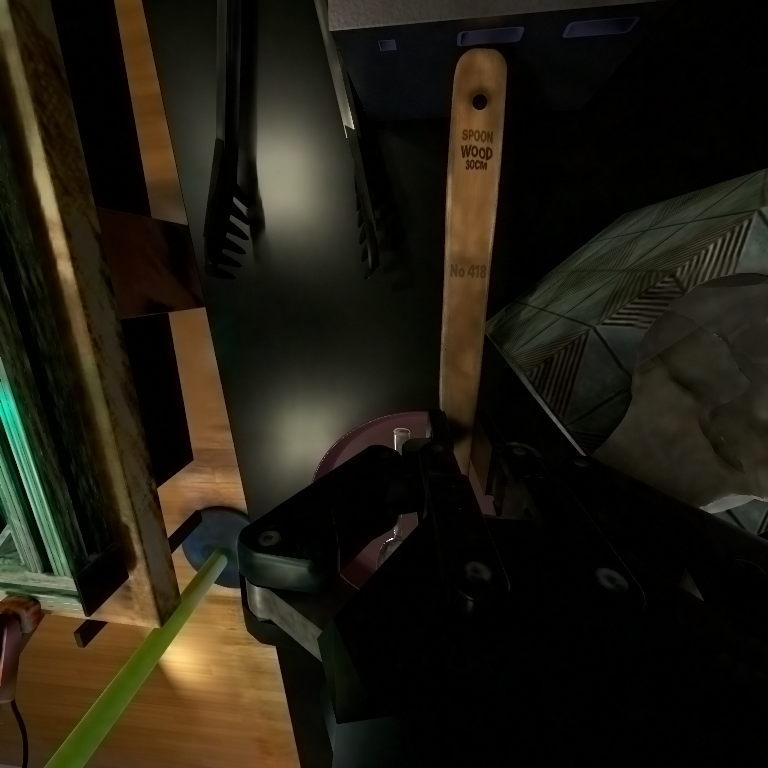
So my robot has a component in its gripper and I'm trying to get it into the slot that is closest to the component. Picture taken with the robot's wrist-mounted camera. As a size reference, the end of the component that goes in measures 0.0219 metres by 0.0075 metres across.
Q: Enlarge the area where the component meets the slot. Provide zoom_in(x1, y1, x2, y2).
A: zoom_in(330, 0, 590, 260)
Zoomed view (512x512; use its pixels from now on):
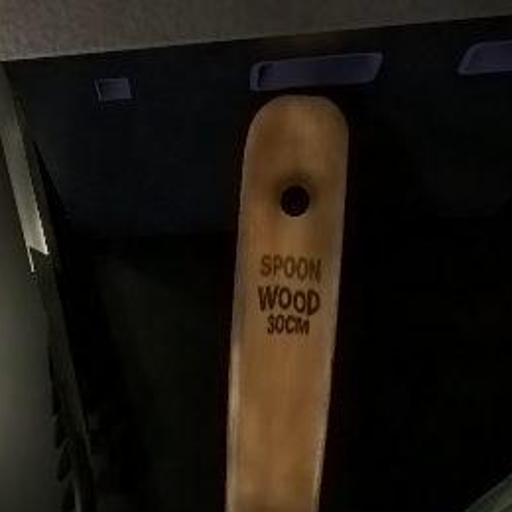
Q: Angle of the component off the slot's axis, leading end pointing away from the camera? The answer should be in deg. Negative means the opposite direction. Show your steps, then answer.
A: If it were straight, the component would be seen about 65° from end-on
It's seen about 53° from end-on
Its back end leans 65 - 53 = 12° towards the camera, so its leading end points away from the camera
Answer: +12
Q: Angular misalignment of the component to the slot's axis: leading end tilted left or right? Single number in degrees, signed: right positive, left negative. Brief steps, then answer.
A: Leading end at [298, 105]
50 mm back along its center line: [282, 350]
If it were straight, that would be at [280, 367]
The difference has a component of 0.6 px right
At about 4.54 px/mm, that's 0.6 / 4.54 = 0.1 mm
Its back end leans asin(0.1 / 50) = 0° that way
Answer: 0
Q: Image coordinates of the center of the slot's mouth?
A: [314, 72]
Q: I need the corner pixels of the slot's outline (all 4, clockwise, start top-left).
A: [259, 63], [376, 53], [367, 80], [256, 89]
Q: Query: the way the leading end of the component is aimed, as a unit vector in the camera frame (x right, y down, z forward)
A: [0.05, -0.99, -0.09]
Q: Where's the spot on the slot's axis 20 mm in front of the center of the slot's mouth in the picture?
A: [306, 185]
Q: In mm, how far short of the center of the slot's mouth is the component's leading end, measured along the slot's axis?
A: 5.4 mm
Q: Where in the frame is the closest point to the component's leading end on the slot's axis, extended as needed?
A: [312, 103]
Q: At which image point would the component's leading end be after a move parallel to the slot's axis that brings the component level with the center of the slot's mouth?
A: [300, 74]
